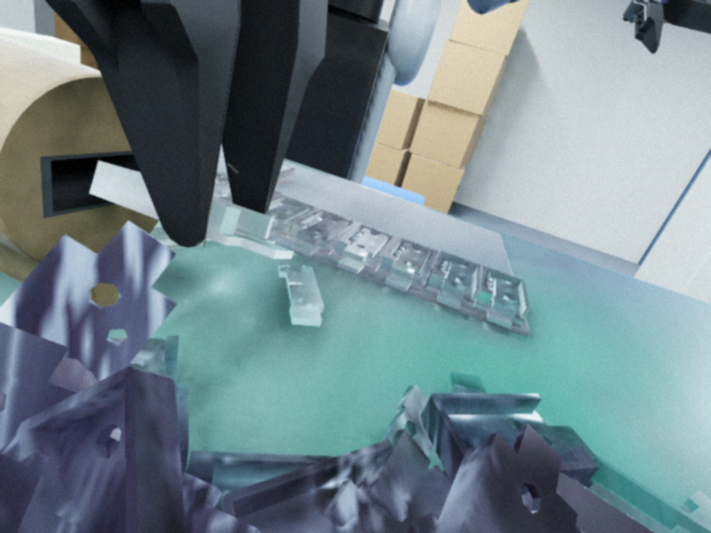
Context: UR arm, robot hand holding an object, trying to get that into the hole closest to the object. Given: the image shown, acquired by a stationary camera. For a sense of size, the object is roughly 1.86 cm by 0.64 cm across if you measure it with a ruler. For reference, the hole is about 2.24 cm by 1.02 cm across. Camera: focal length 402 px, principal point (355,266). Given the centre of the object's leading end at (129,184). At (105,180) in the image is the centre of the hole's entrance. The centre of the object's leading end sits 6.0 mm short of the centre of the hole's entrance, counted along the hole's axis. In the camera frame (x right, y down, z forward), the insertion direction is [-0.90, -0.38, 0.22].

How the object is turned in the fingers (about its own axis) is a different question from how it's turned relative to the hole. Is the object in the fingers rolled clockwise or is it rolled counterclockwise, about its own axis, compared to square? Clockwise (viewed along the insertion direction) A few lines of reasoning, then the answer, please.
Across its leading end, its midline runs from (125,199) to (133,170)
Square in the fingers, that would run from (129,199) to (128,169)
So it's rolled about 20° clockwise
So: Clockwise
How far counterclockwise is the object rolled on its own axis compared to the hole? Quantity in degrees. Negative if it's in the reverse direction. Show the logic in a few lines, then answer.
Across its leading end, its midline runs from (125,199) to (133,170)
Matched to the hole, that would run from (129,199) to (129,169)
So it's rolled about 19° clockwise
So: -19
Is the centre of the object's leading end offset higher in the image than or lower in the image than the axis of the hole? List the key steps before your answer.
Leading end at (129,184), hole at (105,180)
Gap along the axis ≈ 6.0 mm
Pushed straight in, it lands at (107,175)
Its miss has a component of 4.9 px up in the image
Scale that way ≈ 4.71 px/mm
Offset = 4.9 / 4.71 = 1.0 mm
So: Higher
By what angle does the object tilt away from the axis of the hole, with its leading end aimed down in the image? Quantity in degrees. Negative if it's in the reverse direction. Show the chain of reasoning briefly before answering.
Leading end at (129,184)
30 mm back along its center line: (252,229)
If it were straight, that would be at (249,236)
The difference has a component of 7.0 px up in the image
At about 5.18 px/mm, that's 7.0 / 5.18 = 1.4 mm
Its rear end leans asin(1.4 / 30) = 3° that way, so its leading end points down in the image
So: 3
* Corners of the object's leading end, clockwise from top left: (94,159), (164,179), (156,205), (85,192)
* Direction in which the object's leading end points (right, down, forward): [-0.92, -0.33, 0.22]
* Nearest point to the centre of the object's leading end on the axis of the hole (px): (127,189)
